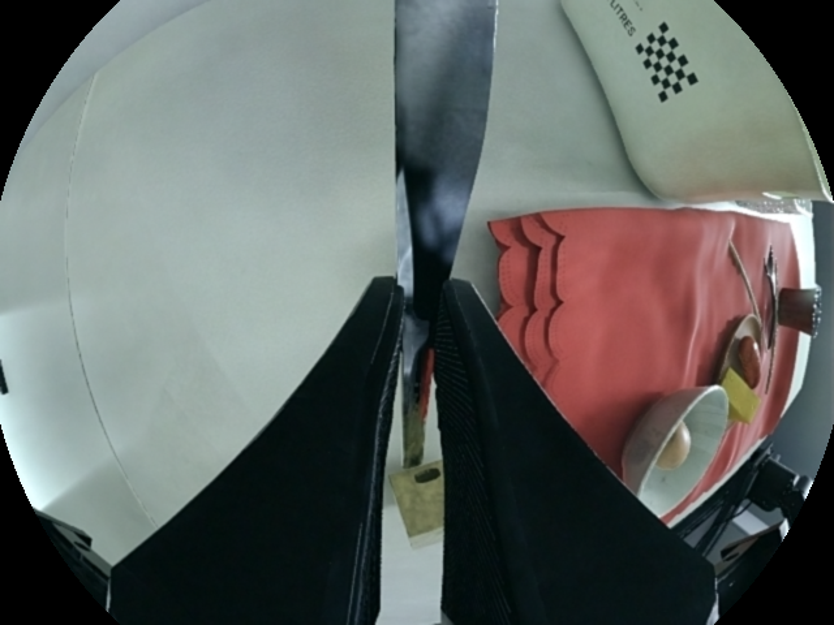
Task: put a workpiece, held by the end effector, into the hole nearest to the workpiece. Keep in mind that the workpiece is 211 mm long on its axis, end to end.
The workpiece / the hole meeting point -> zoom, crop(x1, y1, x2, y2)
crop(340, 380, 480, 520)
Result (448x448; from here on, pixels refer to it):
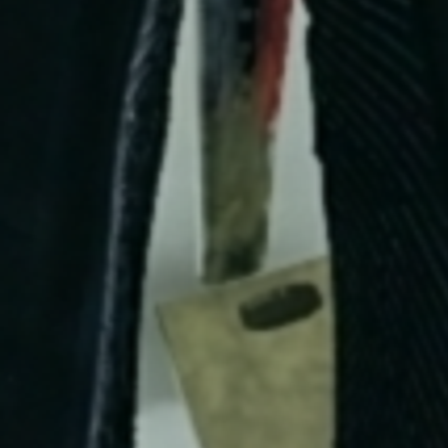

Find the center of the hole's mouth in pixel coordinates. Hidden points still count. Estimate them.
(280, 306)

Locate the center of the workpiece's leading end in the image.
(231, 273)

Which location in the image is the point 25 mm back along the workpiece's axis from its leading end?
(235, 220)

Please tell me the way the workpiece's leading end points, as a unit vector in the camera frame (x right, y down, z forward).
[-0.03, 0.74, 0.68]

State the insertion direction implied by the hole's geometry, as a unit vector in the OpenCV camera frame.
[0.02, 0.82, 0.58]

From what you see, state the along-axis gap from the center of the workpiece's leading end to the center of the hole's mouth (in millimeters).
5

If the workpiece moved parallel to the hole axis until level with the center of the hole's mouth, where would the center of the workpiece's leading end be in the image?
(233, 286)

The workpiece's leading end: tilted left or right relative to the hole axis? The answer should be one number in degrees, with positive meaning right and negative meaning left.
-3

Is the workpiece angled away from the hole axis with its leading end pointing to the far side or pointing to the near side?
Far side

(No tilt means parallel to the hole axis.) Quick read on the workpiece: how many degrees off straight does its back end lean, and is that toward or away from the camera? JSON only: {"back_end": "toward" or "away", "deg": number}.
{"back_end": "toward", "deg": 7}

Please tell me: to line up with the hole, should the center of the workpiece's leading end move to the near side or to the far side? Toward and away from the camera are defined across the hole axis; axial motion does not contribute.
Near side

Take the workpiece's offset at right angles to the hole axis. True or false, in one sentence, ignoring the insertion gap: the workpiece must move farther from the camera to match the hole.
False, it must not move farther from the camera.

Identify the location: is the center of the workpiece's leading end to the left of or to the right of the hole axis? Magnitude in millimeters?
8 mm left

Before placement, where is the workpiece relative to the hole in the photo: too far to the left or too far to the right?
It's too far to the left.

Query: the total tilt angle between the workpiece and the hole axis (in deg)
8
